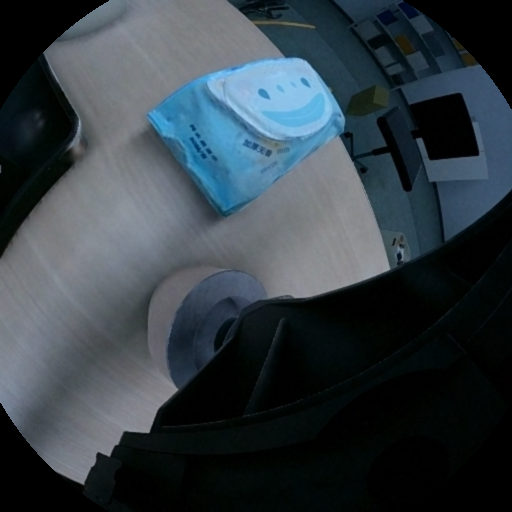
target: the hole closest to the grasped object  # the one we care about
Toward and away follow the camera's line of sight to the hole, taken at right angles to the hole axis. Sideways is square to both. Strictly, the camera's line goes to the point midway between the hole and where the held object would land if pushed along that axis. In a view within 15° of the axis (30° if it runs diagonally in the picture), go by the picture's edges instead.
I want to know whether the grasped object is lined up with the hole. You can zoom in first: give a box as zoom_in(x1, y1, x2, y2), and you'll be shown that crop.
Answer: zoom_in(170, 260, 330, 420)
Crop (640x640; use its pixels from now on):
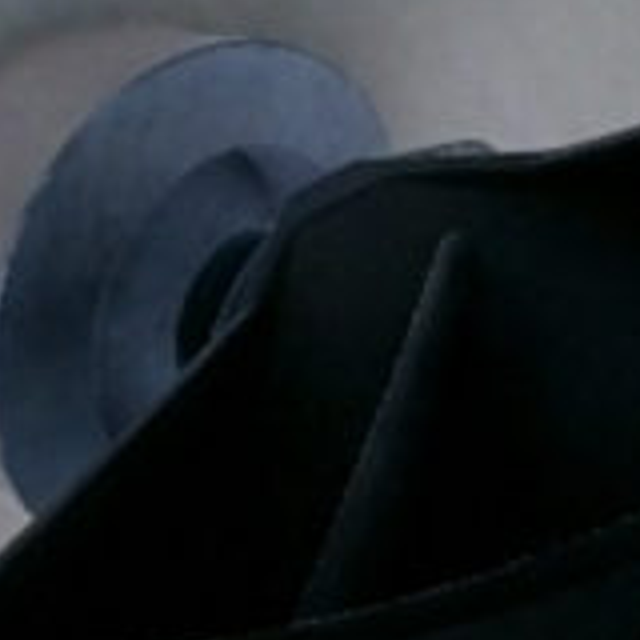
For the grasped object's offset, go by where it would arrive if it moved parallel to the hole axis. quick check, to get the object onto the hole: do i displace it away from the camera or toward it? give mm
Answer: away from the camera, 5 mm
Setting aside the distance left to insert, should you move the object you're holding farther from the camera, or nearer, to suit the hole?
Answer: Farther
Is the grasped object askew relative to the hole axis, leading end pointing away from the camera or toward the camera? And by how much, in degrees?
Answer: toward, 6°
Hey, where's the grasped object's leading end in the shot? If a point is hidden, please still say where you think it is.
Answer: (248, 319)
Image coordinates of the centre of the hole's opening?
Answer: (245, 324)
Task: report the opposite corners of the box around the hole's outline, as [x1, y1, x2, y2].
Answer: [90, 144, 359, 489]
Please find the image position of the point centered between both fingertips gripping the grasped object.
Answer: (342, 198)
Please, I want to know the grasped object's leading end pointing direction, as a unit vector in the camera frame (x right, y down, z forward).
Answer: [-0.82, -0.08, 0.57]
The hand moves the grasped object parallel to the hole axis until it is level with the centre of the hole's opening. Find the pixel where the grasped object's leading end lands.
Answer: (228, 311)
